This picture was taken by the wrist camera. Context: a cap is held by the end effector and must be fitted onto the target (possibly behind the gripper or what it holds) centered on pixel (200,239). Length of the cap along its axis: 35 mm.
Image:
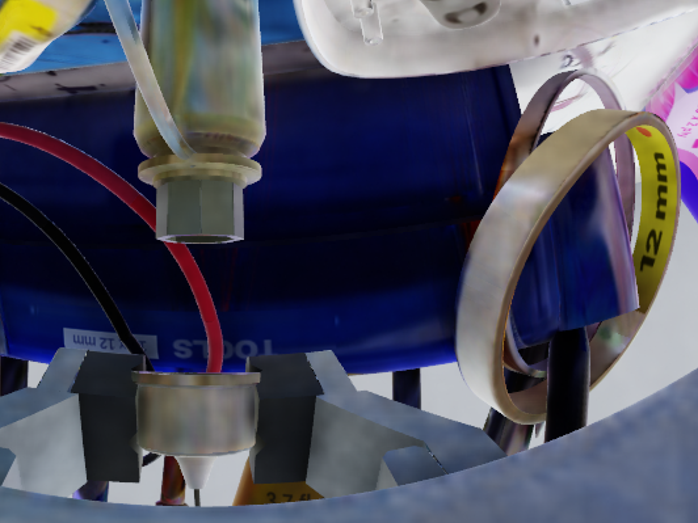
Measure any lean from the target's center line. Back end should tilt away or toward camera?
away
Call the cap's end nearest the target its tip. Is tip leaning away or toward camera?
away
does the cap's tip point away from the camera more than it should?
yes
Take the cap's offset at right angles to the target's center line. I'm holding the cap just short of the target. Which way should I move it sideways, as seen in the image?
Right.
